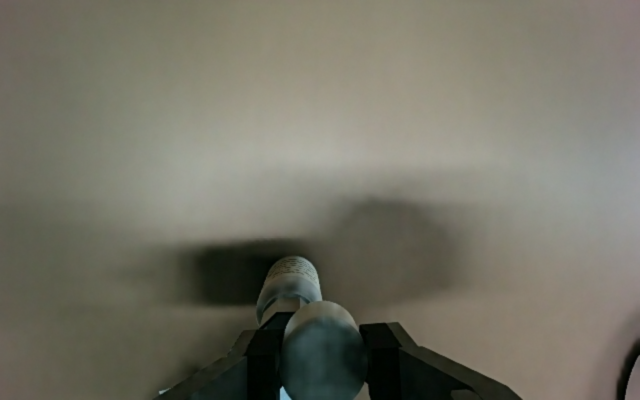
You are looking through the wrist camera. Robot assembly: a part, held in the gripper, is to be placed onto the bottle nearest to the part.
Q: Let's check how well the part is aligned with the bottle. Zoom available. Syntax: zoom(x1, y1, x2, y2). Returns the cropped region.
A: zoom(220, 190, 430, 400)
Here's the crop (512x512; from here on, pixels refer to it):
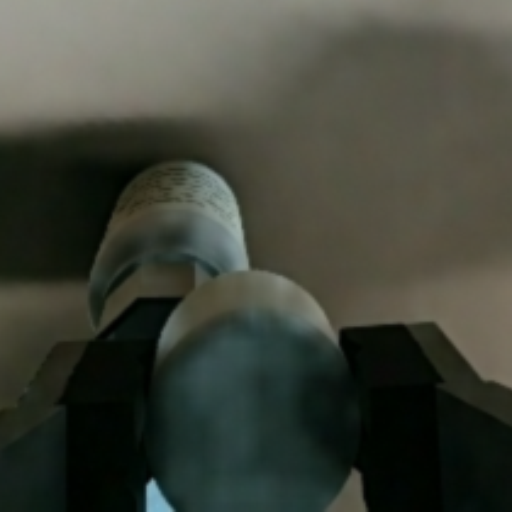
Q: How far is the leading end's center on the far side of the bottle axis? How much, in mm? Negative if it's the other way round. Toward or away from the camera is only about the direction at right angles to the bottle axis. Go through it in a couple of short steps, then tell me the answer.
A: Leading end at (247, 363), bottle at (164, 362)
Gap along the axis ≈ 2.9 mm
Pushed straight on, it lands at (245, 350)
Its miss has a component of 4.7 px to the near side
Scale that way ≈ 5.73 px/mm
Offset = 4.7 / 5.73 = 0.8 mm
Answer: -0.8
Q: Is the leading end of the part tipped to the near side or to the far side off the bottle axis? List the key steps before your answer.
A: If it were straight, the part would be seen about 39° from end-on
It's seen about 30° from end-on
Its rear end leans 39 - 30 = 9° to the near side, so its leading end points to the far side
Answer: Far side
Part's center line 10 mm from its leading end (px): (252, 406)
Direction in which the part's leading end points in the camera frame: [-0.06, 0.09, 0.99]
